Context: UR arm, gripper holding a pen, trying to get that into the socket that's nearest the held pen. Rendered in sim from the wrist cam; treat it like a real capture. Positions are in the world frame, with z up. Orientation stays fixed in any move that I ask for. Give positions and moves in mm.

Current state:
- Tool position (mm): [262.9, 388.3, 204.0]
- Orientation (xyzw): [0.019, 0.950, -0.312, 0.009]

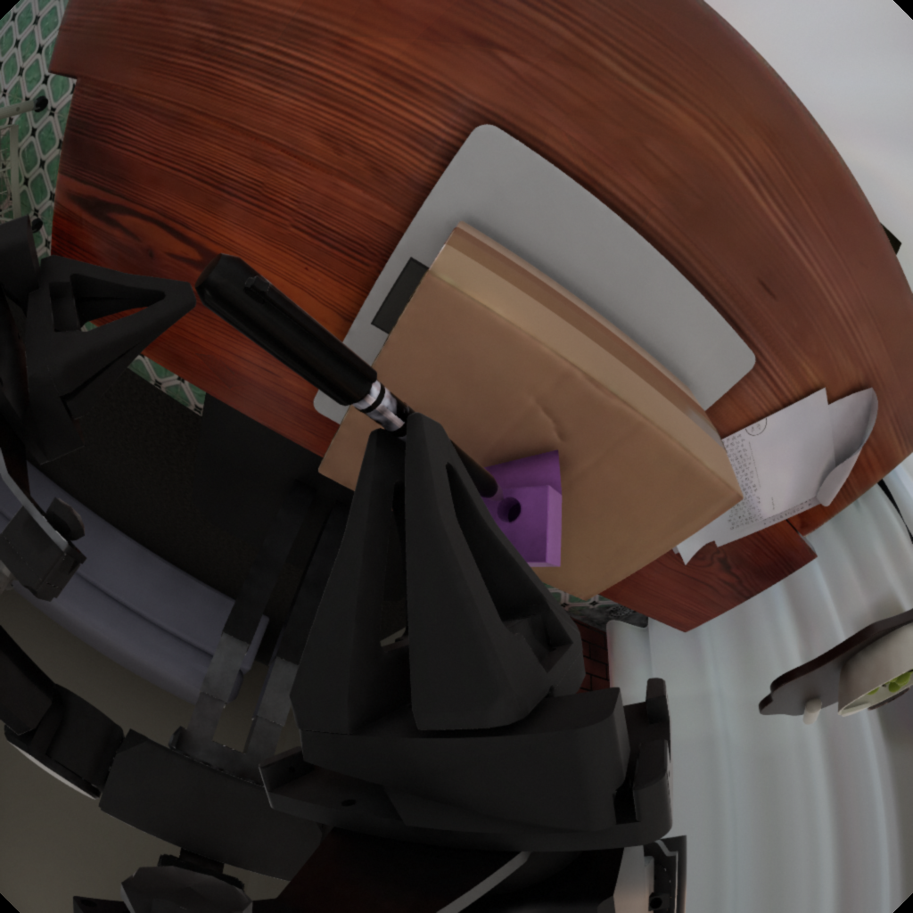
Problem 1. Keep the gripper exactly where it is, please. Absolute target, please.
[262.9, 388.3, 204.0]
